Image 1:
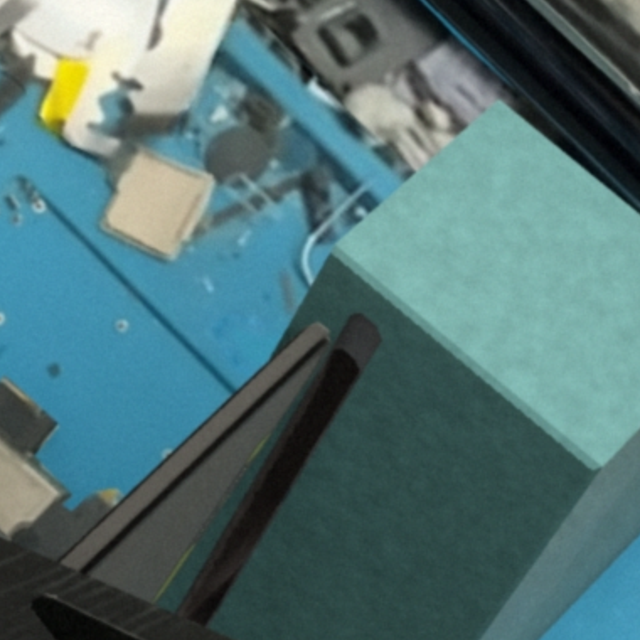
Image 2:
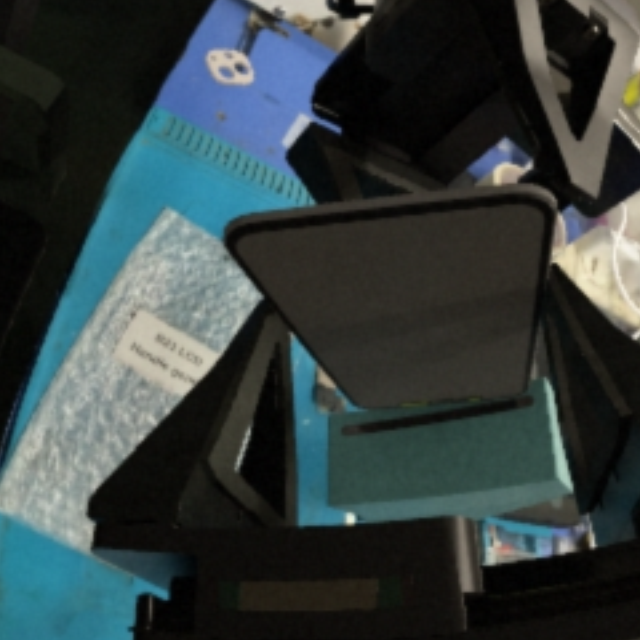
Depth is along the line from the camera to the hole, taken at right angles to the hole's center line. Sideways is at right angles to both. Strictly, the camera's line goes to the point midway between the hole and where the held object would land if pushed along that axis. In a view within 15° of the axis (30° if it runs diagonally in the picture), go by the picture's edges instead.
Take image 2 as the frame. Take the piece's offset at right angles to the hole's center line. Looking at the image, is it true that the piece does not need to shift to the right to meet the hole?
Yes
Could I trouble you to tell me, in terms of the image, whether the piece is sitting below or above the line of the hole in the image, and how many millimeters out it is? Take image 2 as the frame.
Above, 4 mm
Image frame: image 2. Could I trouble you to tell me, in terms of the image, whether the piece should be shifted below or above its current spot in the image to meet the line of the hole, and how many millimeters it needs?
Below, 4 mm
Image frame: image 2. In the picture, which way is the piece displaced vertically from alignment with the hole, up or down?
Up
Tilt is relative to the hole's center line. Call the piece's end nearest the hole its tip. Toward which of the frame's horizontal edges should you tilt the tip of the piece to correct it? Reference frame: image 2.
Toward the bottom edge
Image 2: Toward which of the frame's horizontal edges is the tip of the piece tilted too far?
Toward the top edge
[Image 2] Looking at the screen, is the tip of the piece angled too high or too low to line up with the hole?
Too high
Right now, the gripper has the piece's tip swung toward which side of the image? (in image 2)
Left
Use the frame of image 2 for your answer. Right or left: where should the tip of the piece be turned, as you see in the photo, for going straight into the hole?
right
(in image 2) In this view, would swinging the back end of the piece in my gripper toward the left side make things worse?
No
